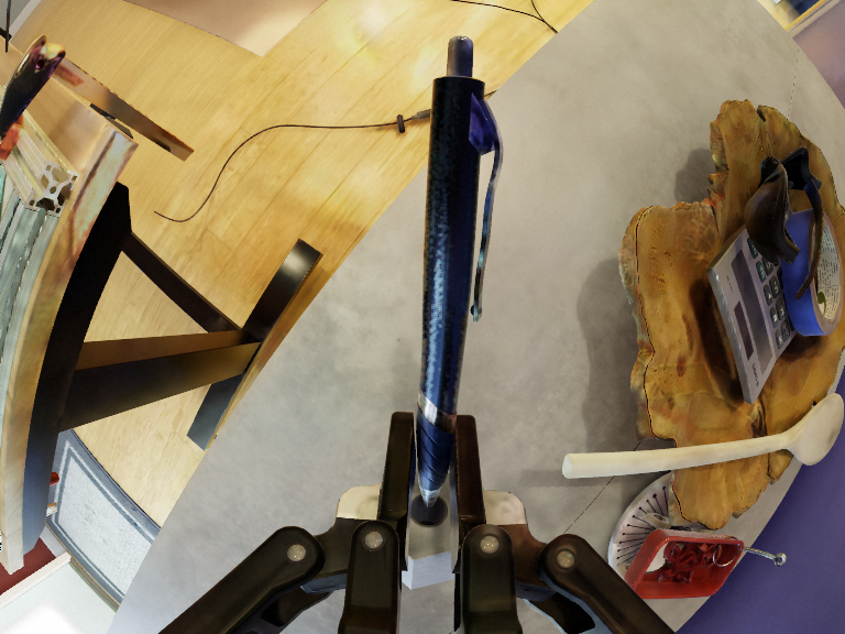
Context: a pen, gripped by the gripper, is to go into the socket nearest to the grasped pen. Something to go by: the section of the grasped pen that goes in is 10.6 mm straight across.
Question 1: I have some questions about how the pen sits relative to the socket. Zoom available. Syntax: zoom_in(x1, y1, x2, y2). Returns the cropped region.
zoom_in(390, 430, 510, 550)
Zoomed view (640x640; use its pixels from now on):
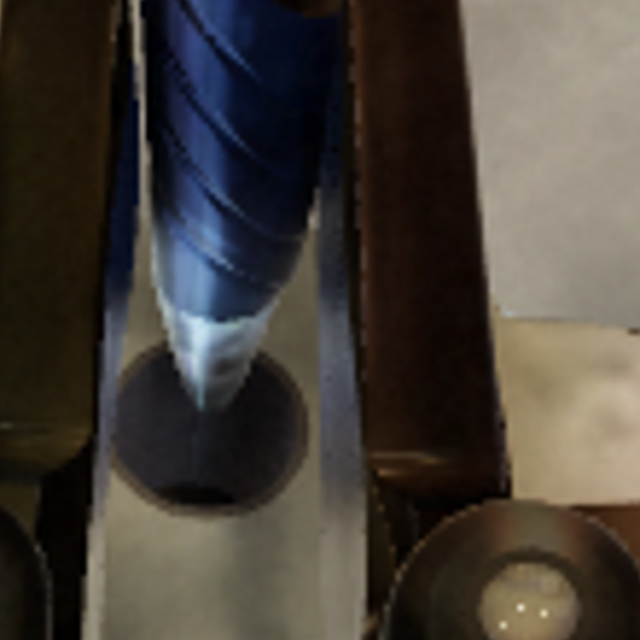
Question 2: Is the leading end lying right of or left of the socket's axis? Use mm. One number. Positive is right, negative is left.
0.2
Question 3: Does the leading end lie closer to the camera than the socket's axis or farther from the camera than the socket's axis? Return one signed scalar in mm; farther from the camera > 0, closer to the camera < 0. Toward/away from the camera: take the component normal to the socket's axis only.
1.6
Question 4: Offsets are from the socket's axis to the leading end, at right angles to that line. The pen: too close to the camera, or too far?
Too far
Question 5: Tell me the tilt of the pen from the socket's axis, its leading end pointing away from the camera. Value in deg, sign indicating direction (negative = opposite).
-7
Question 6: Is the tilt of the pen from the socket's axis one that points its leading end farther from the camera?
No
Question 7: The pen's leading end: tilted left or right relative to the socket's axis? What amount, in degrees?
Right, 1°
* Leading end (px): (210, 396)
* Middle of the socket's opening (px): (204, 425)
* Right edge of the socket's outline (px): (298, 435)
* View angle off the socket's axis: 26°
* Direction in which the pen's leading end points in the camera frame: [-0.04, 0.89, 0.45]
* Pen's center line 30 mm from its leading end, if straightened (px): (239, 171)
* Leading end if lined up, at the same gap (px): (205, 416)
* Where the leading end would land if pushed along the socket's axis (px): (209, 406)
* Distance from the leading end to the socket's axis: 1.6 mm
